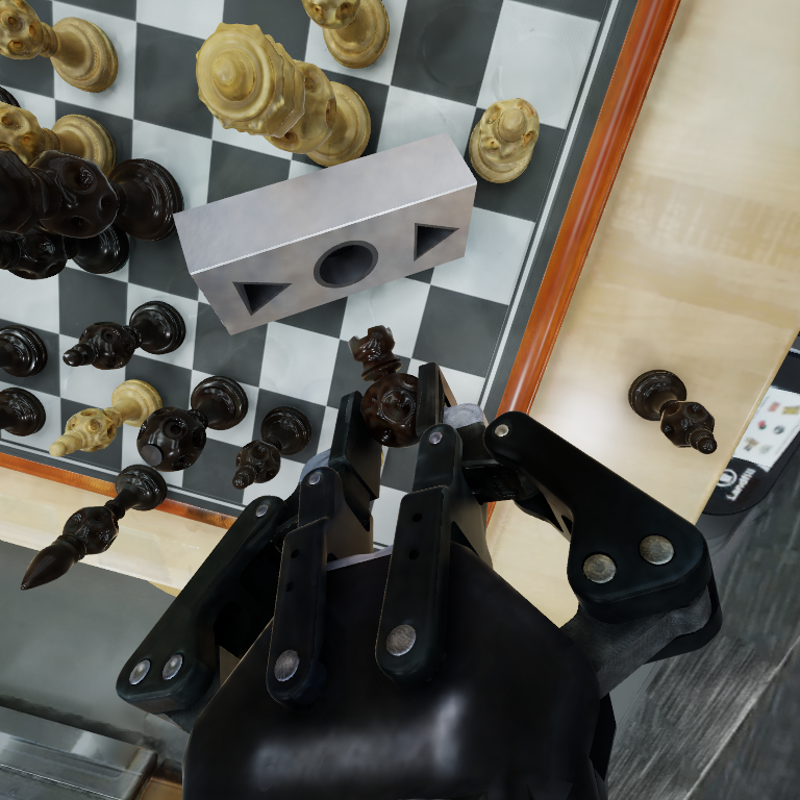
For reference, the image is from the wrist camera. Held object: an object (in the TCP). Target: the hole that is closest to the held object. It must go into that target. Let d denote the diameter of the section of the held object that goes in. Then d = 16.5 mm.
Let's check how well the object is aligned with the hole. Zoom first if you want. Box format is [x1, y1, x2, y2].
[240, 170, 520, 450]
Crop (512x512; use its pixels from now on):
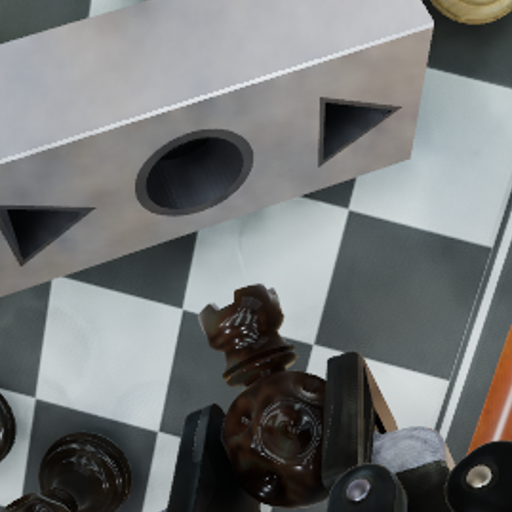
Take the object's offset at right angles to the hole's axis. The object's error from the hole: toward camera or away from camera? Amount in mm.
Toward camera, 2.0 mm.
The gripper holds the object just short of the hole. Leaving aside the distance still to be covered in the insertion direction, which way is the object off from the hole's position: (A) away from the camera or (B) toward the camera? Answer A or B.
B
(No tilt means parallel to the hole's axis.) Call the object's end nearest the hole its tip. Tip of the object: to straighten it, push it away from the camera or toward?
Away
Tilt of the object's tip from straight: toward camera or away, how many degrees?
Toward, 11.7°
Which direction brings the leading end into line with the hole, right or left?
right
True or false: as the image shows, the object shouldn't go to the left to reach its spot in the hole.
True
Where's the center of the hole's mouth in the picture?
(195, 175)
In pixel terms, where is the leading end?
(235, 301)
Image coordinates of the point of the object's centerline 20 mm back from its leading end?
(272, 392)
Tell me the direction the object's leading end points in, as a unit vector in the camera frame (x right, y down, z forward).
[-0.37, -0.92, 0.15]
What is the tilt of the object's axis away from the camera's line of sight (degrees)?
72.8
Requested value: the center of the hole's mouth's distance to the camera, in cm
20.1 cm
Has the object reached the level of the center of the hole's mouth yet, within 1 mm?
no
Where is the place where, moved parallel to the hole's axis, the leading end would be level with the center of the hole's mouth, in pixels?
(181, 174)
